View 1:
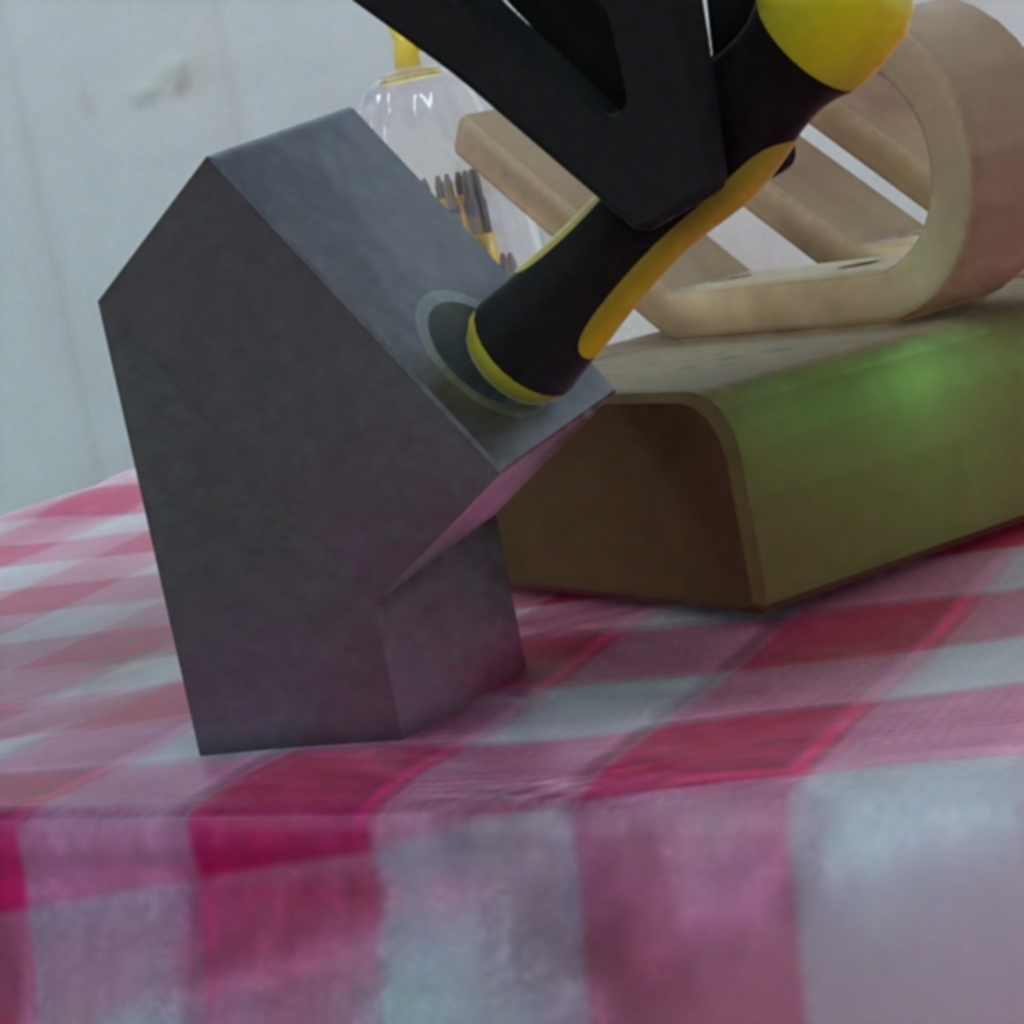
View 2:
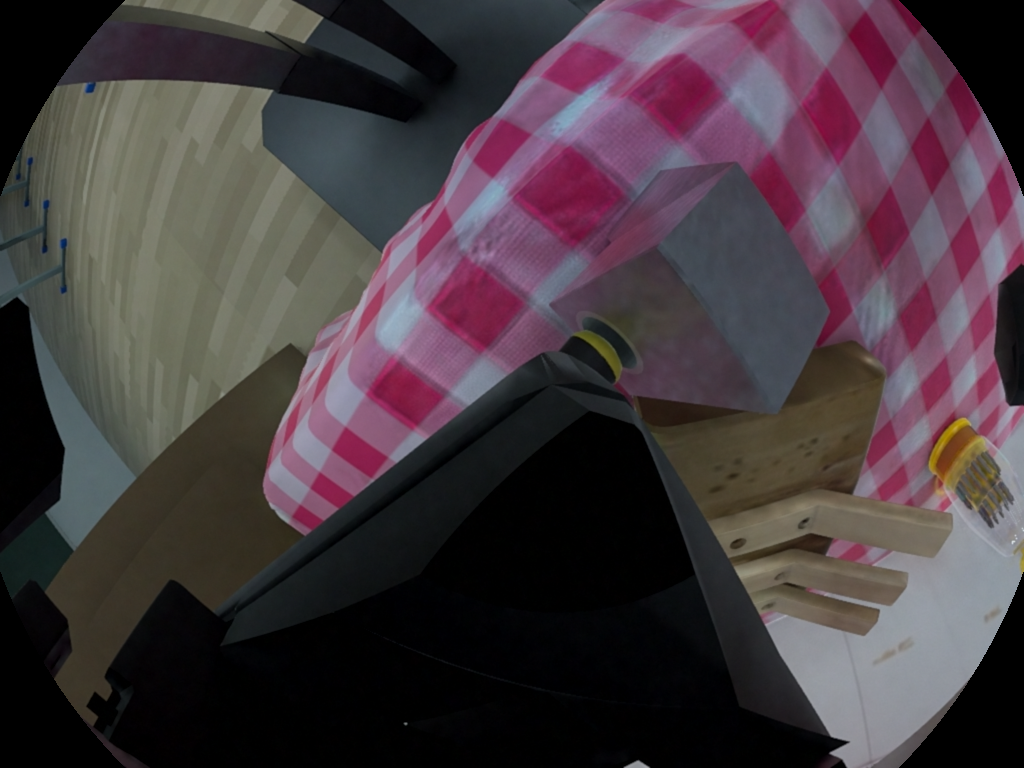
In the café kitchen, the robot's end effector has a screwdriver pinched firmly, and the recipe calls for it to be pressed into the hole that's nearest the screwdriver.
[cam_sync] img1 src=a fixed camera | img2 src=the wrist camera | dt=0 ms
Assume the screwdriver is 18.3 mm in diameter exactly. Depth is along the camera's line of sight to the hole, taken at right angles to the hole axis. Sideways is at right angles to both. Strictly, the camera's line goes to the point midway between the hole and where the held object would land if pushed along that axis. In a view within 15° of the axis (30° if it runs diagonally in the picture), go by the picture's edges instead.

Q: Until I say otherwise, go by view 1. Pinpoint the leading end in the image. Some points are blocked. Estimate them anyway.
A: x=505, y=367
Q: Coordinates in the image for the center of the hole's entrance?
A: x=482, y=352
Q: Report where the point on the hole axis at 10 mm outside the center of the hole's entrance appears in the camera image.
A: x=523, y=308
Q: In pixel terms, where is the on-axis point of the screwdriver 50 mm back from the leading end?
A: x=717, y=139
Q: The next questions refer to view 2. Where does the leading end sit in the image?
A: x=604, y=348
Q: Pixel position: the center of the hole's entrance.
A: x=608, y=343
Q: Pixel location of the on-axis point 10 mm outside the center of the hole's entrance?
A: x=585, y=368
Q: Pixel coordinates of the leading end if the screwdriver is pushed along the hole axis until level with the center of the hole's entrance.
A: x=605, y=347
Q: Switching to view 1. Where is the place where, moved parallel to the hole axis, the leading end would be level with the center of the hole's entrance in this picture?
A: x=504, y=369
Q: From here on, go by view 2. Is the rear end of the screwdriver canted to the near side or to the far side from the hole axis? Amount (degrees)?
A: Near side, 1 deg
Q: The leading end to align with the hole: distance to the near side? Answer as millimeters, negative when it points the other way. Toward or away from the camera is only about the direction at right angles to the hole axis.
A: +4.0
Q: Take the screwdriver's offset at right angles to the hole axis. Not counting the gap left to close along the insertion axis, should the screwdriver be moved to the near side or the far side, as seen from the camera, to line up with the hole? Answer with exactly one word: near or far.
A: near
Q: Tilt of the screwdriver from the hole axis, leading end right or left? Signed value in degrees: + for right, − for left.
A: +3
